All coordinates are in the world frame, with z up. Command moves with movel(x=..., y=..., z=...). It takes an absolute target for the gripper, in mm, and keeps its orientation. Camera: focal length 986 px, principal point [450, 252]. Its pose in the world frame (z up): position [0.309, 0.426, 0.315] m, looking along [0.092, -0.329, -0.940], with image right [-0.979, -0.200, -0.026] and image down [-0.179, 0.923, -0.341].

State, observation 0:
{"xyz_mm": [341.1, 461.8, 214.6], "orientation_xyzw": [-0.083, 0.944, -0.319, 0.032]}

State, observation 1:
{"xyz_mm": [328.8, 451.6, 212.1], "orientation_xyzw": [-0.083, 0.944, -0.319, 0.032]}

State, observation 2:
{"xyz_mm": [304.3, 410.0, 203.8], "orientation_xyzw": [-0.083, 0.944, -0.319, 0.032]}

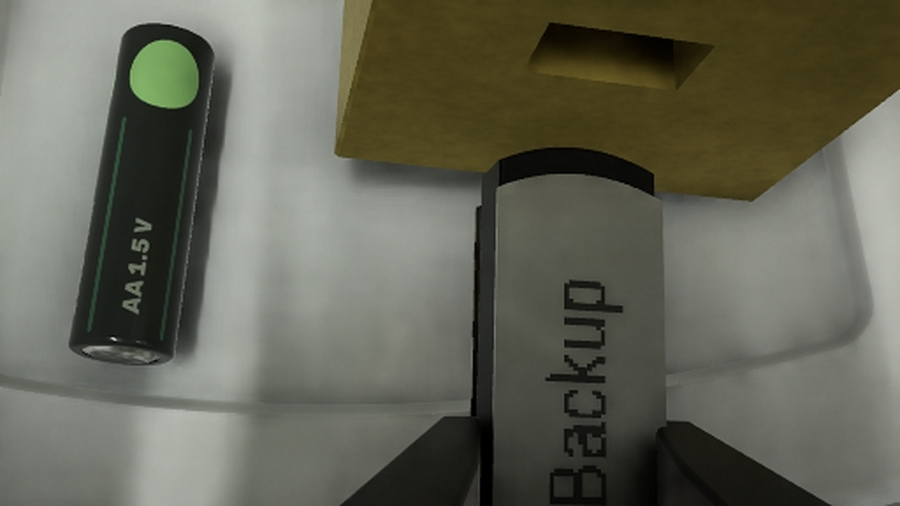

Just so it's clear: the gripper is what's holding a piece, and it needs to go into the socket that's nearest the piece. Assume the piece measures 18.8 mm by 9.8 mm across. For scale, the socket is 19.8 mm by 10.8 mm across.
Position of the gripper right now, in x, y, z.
[304.3, 410.0, 203.8]
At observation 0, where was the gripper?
[341.1, 461.8, 214.6]
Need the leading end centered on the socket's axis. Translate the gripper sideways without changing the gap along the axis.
movel(x=298.4, y=408.9, z=204.4)
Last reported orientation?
[-0.083, 0.944, -0.319, 0.032]
